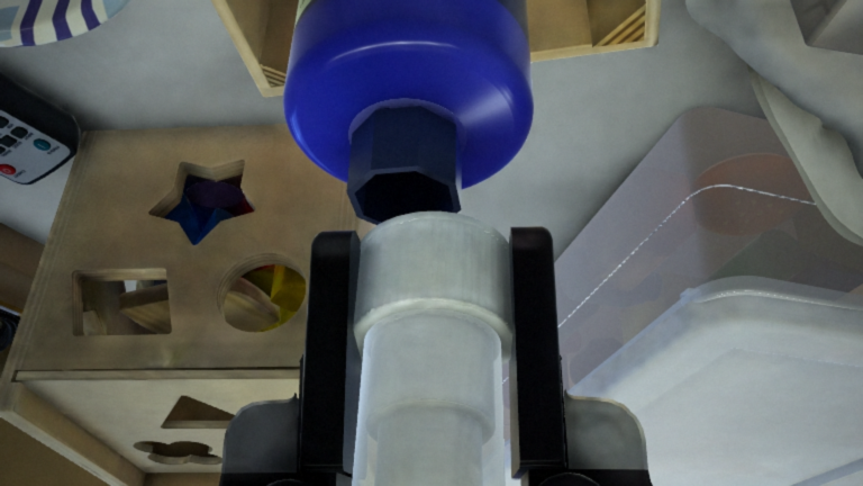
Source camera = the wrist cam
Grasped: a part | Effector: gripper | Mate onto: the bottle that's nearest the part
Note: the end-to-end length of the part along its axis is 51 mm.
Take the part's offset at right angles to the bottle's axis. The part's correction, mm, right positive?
-5.8 mm
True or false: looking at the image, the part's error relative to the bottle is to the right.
True
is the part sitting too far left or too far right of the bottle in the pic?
too far right
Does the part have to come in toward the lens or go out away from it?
out
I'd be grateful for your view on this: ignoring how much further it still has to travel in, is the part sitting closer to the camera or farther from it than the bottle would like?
closer
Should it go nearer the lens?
No
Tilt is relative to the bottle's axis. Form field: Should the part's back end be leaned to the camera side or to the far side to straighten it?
The back end should be leaned 6.2° to the far side.
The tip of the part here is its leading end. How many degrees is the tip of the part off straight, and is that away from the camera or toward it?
6.2°, away from the camera
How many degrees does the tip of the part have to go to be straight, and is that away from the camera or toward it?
6.2°, toward the camera
